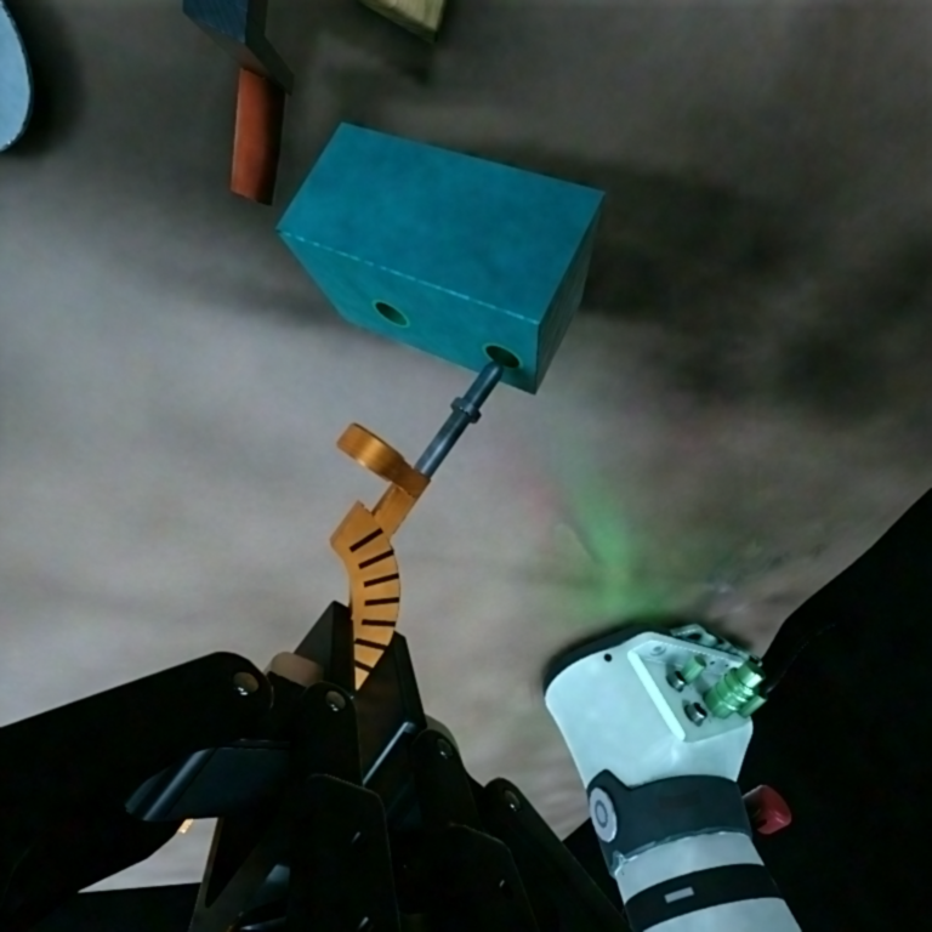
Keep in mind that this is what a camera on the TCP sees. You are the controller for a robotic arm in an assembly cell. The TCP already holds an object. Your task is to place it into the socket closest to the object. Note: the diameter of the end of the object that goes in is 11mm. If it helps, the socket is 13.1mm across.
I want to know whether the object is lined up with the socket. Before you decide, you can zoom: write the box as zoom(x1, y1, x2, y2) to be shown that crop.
zoom(400, 300, 550, 450)
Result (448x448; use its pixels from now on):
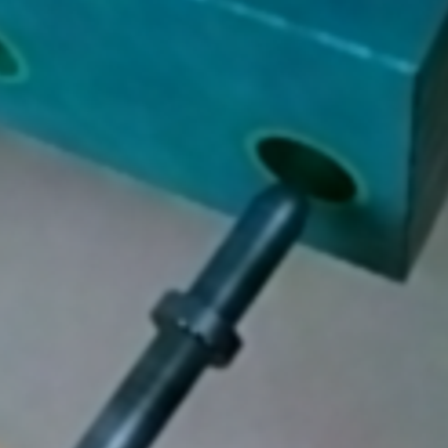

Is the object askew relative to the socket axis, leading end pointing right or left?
Right

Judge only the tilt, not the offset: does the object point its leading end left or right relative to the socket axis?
Right

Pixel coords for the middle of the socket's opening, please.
(306, 170)

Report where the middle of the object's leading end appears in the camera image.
(293, 194)

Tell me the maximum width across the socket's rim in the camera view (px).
111 px

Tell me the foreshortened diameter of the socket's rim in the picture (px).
46 px

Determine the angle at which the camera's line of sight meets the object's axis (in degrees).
68°

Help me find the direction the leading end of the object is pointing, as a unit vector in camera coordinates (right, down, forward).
[0.56, -0.81, 0.14]

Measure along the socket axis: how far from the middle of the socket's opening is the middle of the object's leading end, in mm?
3.4 mm

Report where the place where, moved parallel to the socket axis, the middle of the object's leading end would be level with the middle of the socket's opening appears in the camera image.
(305, 170)

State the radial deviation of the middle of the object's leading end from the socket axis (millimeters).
0.1 mm
